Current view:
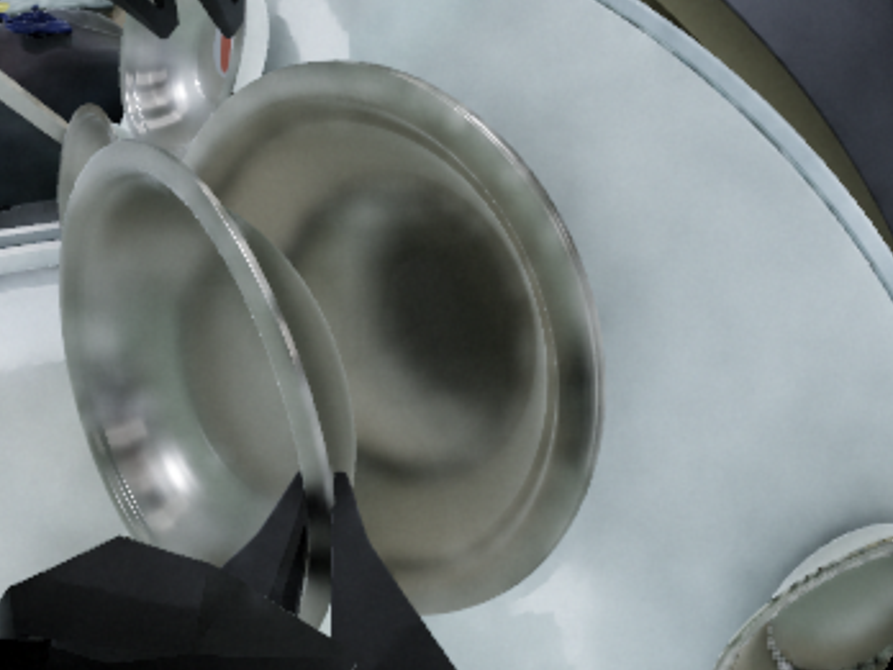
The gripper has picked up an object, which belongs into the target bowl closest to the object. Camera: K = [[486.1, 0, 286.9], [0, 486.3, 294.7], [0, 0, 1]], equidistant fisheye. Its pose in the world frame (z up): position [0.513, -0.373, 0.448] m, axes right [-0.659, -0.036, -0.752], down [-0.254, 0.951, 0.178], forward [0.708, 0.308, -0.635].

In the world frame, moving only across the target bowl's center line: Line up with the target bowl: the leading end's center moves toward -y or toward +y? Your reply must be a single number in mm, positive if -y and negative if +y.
+14

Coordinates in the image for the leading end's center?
(248, 381)

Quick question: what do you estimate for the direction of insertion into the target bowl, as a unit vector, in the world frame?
[0.00, 0.00, -1.00]

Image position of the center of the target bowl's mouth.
(297, 370)

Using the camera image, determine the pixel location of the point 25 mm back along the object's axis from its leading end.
(203, 396)

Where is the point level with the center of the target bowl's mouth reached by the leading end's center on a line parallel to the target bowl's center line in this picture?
(259, 377)

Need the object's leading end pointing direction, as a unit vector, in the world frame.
[0.01, 0.01, -1.00]

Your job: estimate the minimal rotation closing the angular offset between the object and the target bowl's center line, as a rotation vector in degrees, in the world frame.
[-1, 0, 0]

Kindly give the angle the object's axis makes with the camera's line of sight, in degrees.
57

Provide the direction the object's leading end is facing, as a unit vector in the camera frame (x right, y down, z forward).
[0.75, -0.17, 0.64]

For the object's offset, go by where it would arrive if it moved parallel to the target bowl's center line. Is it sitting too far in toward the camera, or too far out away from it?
Too far out away from it

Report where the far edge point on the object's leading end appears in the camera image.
(193, 401)

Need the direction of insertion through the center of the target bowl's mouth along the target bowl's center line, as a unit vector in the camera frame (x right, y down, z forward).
[0.75, -0.18, 0.64]
